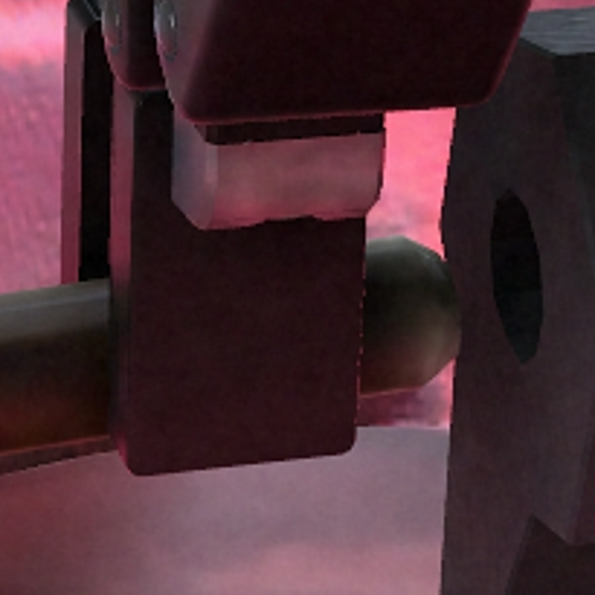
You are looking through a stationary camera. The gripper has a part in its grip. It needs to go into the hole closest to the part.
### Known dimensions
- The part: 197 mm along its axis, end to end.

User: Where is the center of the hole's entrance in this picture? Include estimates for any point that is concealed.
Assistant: (516, 276)
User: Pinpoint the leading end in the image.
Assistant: (459, 304)
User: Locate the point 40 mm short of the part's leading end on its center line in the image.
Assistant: (53, 367)
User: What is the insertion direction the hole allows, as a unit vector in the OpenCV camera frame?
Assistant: [0.95, -0.10, 0.29]
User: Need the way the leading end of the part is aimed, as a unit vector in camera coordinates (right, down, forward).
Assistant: [0.94, -0.15, 0.29]
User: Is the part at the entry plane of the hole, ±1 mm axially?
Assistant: No
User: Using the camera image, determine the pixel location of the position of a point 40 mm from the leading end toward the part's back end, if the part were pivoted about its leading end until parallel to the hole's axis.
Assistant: (49, 344)
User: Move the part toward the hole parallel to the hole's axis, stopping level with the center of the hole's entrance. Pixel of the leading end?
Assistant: (520, 298)
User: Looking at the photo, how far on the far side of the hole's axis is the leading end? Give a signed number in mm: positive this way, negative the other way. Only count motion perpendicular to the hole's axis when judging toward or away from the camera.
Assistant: -1
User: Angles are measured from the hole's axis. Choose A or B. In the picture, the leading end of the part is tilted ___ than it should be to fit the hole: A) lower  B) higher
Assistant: B
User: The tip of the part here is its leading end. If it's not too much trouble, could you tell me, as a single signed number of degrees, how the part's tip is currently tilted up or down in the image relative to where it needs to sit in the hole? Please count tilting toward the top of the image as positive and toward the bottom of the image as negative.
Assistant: +3°
